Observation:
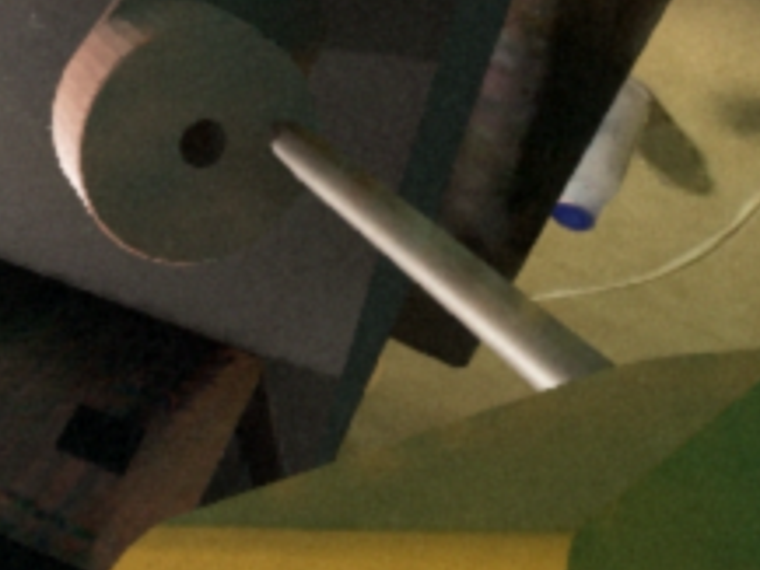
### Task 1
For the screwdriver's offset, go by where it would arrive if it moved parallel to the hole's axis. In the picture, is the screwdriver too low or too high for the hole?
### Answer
It's too high in the picture.
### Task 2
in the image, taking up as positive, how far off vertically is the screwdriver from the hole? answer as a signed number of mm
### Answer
+1.6 mm
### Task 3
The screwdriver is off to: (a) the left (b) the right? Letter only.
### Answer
b
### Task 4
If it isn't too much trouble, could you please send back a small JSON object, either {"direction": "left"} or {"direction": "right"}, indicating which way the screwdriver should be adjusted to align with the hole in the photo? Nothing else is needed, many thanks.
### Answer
{"direction": "left"}
